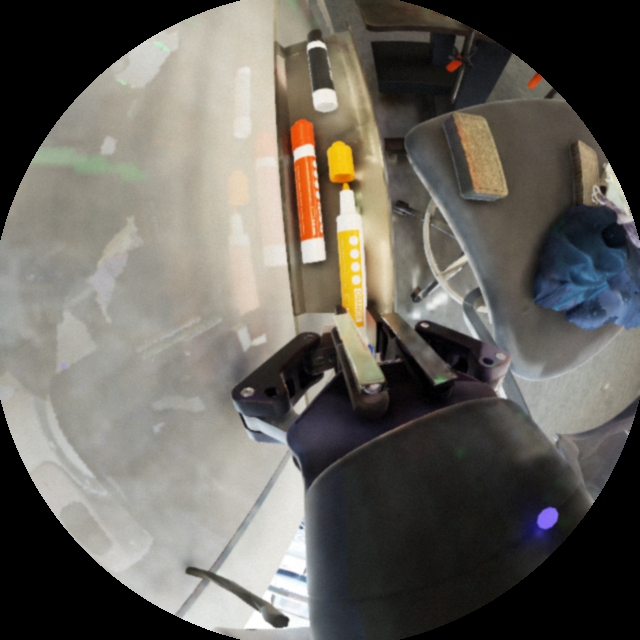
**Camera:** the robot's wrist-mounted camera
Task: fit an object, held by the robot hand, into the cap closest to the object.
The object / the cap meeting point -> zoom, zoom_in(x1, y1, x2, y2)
zoom_in(290, 140, 390, 240)
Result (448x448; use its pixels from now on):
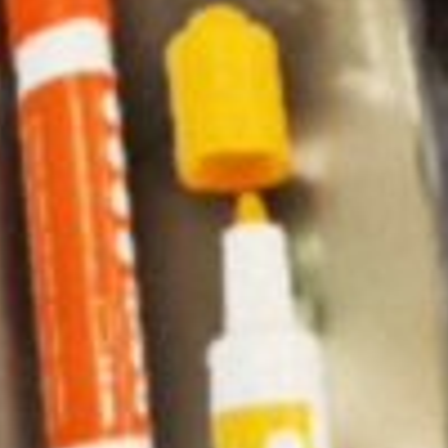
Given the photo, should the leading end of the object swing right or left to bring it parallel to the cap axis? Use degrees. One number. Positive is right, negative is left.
+0.1
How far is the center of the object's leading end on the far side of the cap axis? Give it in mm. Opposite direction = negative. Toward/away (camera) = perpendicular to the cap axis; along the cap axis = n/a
-3.2
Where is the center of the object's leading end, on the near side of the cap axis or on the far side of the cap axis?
Near side
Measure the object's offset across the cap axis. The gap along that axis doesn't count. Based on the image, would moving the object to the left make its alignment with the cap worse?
No
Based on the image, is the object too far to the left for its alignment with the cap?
No
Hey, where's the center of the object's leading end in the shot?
(249, 195)
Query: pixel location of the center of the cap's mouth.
(235, 172)
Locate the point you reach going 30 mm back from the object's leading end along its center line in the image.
(269, 374)
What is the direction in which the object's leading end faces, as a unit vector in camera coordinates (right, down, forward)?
[-0.09, -0.97, -0.21]
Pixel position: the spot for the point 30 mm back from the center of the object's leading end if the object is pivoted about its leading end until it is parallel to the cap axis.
(269, 373)
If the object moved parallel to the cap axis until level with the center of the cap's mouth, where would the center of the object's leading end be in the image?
(245, 163)
